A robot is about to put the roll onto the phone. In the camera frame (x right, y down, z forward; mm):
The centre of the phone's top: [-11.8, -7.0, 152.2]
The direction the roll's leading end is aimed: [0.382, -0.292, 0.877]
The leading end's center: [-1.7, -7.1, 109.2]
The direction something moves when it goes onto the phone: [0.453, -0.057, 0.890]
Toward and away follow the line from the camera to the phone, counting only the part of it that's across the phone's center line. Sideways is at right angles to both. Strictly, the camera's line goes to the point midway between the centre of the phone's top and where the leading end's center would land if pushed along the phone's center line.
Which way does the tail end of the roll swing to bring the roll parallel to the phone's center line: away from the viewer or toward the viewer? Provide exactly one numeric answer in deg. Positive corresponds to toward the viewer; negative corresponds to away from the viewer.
-4
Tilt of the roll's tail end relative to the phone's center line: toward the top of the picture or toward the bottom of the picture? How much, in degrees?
Down, 14°
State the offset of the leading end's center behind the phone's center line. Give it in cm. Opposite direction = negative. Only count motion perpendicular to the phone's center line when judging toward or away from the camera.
-2.85
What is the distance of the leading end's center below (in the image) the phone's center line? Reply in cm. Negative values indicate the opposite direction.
-0.23
